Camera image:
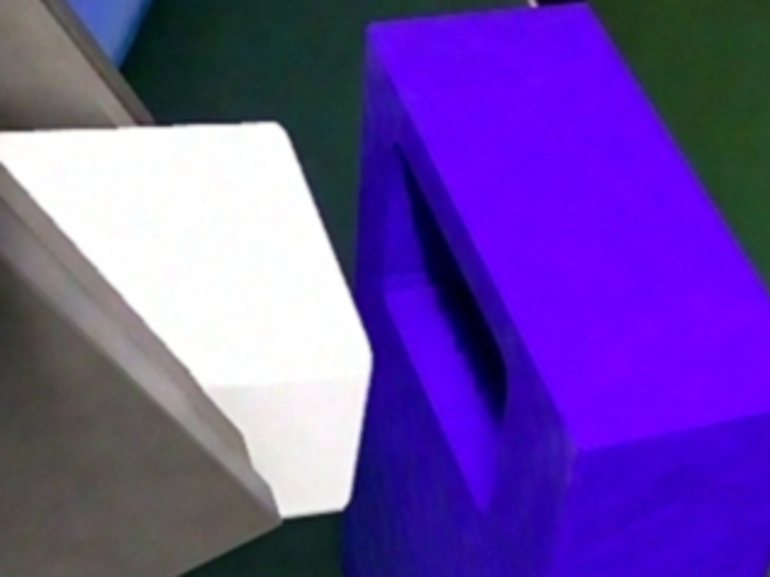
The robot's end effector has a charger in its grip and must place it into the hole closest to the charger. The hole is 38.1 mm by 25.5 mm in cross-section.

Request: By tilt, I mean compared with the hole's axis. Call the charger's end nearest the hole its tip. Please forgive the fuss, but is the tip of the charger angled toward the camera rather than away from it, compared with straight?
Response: No
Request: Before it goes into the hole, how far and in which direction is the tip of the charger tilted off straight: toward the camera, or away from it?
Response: 2° away from the camera
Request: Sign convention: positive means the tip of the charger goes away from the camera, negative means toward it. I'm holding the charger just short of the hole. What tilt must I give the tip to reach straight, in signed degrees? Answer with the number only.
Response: -2
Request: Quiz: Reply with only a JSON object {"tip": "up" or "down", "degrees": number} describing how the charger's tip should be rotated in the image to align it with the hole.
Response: {"tip": "up", "degrees": 4}
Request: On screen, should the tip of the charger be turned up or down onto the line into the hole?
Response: up
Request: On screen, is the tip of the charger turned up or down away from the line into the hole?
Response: down
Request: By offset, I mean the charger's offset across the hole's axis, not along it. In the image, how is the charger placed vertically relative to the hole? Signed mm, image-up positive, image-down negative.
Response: +3.7 mm
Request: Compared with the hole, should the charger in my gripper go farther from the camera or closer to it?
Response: It should go farther from the camera.
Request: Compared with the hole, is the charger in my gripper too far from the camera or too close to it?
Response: It's too close to the camera.
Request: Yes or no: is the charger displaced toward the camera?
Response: Yes
